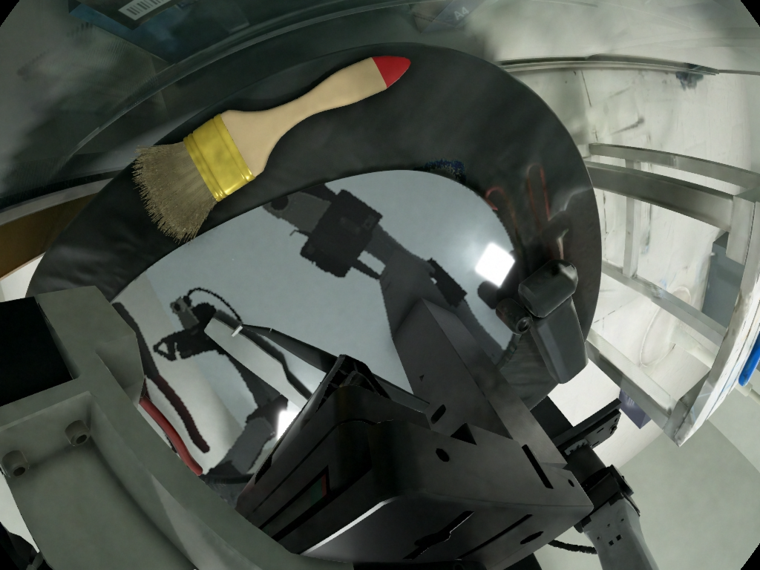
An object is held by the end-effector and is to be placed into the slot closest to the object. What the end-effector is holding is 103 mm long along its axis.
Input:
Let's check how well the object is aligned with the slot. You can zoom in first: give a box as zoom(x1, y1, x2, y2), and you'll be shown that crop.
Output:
zoom(350, 340, 480, 470)
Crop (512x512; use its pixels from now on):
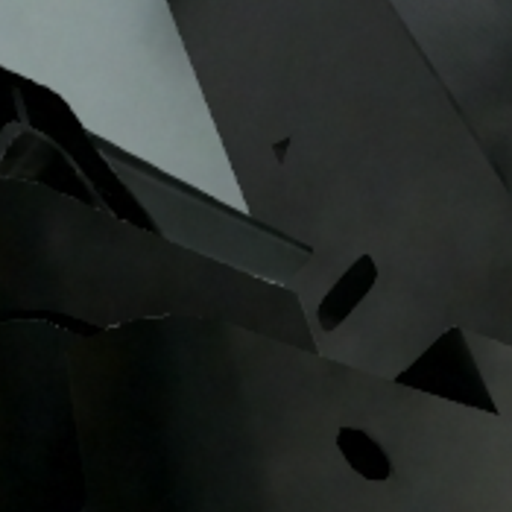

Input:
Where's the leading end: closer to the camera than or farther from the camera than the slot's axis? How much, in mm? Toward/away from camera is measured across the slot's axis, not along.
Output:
3.6 mm closer

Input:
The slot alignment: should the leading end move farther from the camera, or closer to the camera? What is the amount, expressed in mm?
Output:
3.6 mm farther

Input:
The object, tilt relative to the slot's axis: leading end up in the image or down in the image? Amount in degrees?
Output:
5 degrees down

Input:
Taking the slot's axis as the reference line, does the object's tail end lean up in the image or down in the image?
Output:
Up
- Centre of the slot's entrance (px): (346,293)
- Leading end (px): (296,266)
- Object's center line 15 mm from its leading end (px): (210,230)
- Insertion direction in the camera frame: [0.84, 0.41, 0.35]
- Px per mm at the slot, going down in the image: 6.9
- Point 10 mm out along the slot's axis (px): (292,279)

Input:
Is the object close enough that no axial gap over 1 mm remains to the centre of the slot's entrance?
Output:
No
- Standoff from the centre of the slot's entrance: 12.6 mm
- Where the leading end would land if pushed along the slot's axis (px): (365,285)
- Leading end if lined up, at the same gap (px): (277,275)
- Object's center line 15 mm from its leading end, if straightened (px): (205,240)
